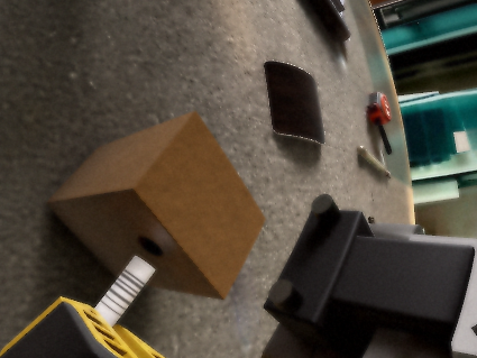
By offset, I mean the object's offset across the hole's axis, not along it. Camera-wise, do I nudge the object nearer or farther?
farther

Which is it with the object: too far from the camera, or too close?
Too close to the camera, 4.7 mm.

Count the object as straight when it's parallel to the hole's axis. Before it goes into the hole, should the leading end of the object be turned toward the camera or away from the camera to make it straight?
away

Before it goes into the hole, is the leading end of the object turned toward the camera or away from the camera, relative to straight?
toward

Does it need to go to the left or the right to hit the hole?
left

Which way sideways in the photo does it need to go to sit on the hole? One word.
left

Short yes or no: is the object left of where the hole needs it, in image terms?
No
